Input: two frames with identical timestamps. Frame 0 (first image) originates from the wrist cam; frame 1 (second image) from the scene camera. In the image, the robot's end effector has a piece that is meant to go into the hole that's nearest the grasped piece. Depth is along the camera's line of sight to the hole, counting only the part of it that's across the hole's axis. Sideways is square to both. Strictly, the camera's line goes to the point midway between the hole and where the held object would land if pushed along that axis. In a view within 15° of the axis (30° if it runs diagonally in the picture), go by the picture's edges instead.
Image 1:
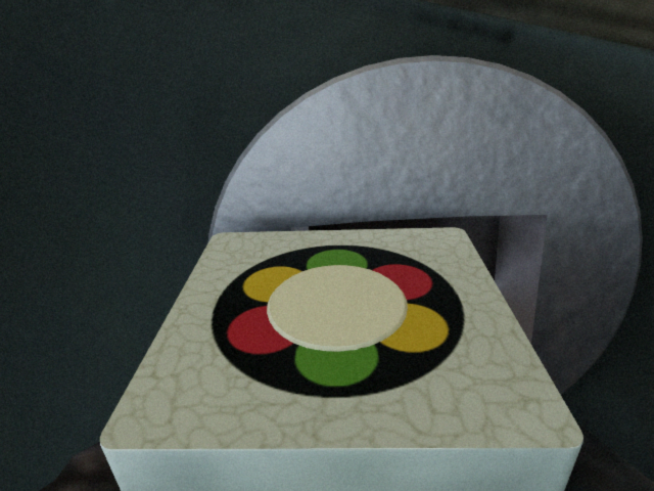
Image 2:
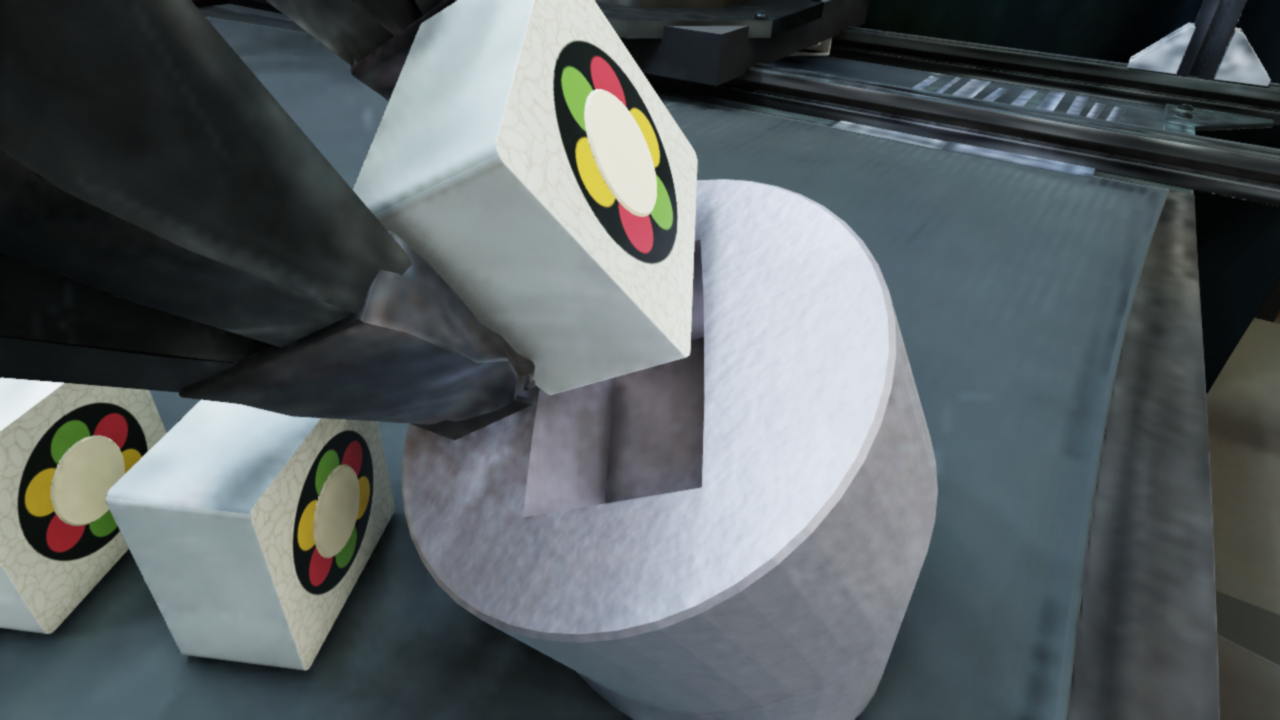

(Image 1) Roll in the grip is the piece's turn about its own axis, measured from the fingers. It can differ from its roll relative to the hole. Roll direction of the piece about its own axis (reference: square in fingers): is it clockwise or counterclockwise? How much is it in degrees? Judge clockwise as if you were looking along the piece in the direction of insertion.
0.7° clockwise

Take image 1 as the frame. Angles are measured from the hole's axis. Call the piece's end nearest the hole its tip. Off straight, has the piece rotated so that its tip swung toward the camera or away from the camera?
Toward the camera

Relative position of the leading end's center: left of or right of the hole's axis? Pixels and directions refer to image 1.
Left

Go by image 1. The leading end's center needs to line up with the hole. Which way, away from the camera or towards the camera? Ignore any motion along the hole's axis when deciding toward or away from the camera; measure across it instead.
Away

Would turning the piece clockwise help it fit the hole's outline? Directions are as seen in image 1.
No.

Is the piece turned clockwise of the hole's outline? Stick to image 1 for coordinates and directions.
Yes.
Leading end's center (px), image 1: (338, 288)
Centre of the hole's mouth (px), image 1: (415, 288)
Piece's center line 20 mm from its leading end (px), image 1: (339, 379)
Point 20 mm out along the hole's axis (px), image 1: (436, 359)
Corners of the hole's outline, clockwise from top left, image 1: (290, 225), (547, 212), (530, 345), (305, 351)
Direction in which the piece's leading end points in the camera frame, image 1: [0.02, -0.48, 0.88]
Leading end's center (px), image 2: (629, 270)
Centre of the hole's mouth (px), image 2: (618, 367)
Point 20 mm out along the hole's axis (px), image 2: (546, 276)
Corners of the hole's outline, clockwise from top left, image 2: (556, 282), (703, 238), (705, 486), (519, 517)
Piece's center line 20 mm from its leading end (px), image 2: (545, 177)
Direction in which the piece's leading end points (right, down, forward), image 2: [0.52, 0.51, 0.69]
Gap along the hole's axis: 4.9 mm
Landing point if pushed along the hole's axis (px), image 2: (643, 291)
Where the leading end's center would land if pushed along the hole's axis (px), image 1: (339, 274)
